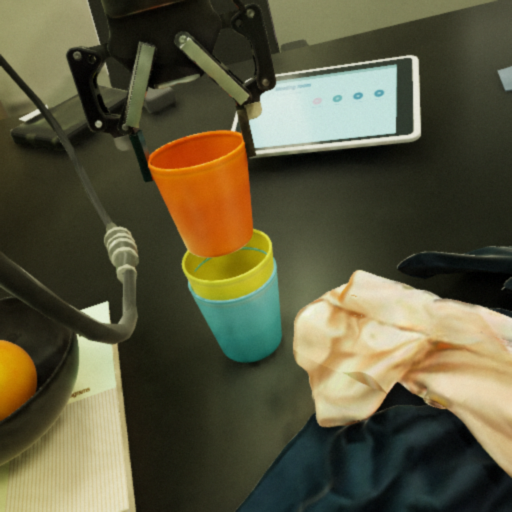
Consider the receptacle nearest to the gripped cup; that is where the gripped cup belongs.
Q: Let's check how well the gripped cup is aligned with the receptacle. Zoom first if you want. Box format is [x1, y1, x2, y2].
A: [110, 120, 310, 320]
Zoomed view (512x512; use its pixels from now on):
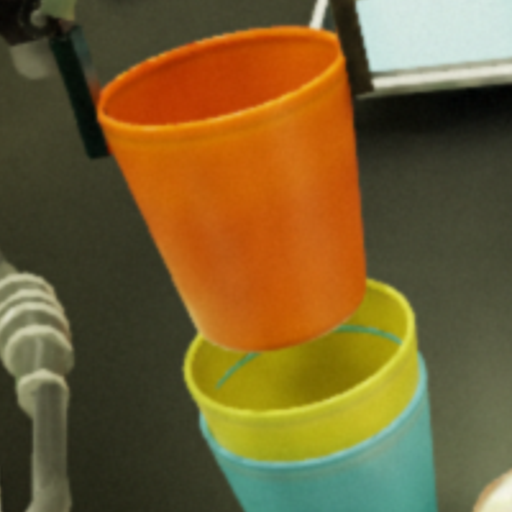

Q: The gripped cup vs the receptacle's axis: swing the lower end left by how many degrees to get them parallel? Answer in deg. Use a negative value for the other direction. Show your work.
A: Lower end at (284, 314)
50 mm back along its center line: (246, 175)
If it were straight, that would be at (244, 182)
The difference has a component of 3.9 px right
At about 3.23 px/mm, that's 3.9 / 3.23 = 1.2 mm
Its top leans asin(1.2 / 50) = 1° that way, so its lower end points left
Answer: -1

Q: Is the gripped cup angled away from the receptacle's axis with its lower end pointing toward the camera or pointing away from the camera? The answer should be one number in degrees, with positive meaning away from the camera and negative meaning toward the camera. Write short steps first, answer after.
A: If it were straight, the gripped cup would be seen about 58° from end-on
It's seen about 63° from end-on
Its top leans 63 - 58 = 5° away from the camera, so its lower end points toward the camera
Answer: -5

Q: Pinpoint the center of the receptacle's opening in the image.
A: (297, 340)

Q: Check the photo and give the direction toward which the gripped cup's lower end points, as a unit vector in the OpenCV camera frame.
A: [0.20, 0.85, 0.48]

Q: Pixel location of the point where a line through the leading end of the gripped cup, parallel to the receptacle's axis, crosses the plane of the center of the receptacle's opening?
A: (291, 337)

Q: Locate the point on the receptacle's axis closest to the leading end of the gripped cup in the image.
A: (291, 317)

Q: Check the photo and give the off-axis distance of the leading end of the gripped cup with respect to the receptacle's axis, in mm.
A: 3.5 mm
